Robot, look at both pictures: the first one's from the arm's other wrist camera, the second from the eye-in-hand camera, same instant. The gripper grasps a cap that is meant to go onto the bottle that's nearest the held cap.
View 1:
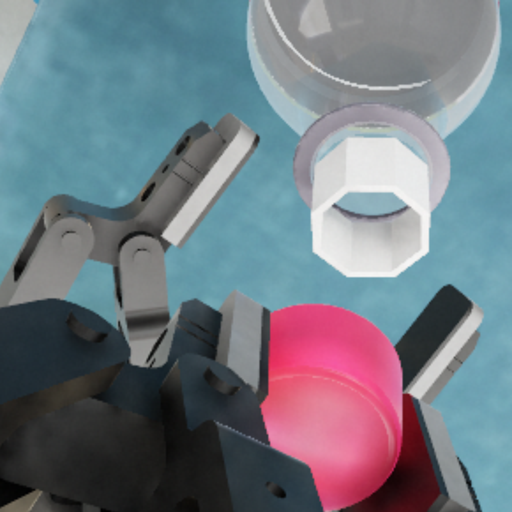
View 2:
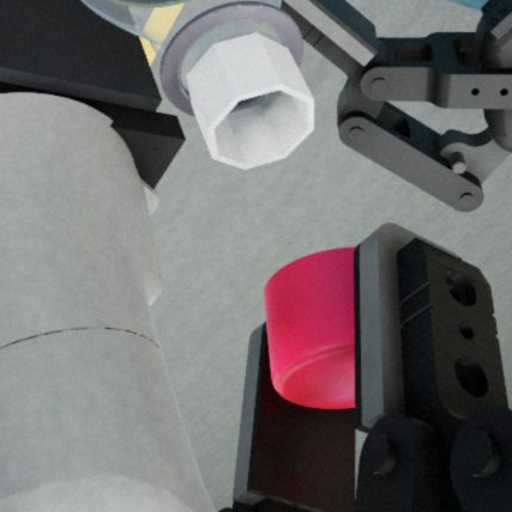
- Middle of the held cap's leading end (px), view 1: (316, 379)
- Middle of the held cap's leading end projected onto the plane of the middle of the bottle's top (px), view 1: (324, 246)
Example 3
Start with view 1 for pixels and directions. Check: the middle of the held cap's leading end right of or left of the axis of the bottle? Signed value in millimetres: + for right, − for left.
-8.8
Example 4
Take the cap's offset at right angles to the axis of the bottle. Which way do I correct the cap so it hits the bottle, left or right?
right
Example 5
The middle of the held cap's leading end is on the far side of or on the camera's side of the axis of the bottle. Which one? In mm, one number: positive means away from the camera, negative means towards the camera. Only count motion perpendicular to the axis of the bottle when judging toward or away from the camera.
+3.8
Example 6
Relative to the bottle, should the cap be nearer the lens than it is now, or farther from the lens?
Nearer
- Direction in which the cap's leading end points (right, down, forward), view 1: [0.02, -0.52, 0.85]
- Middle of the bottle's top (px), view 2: (262, 129)
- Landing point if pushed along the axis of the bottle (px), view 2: (279, 152)
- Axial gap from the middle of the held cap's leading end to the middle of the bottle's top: 36.1 mm
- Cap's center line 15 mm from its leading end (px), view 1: (309, 429)
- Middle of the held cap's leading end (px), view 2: (340, 288)
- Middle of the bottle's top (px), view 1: (370, 233)
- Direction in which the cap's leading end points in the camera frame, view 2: [-0.10, -0.83, 0.55]
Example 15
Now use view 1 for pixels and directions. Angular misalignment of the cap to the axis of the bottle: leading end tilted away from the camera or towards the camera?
Away
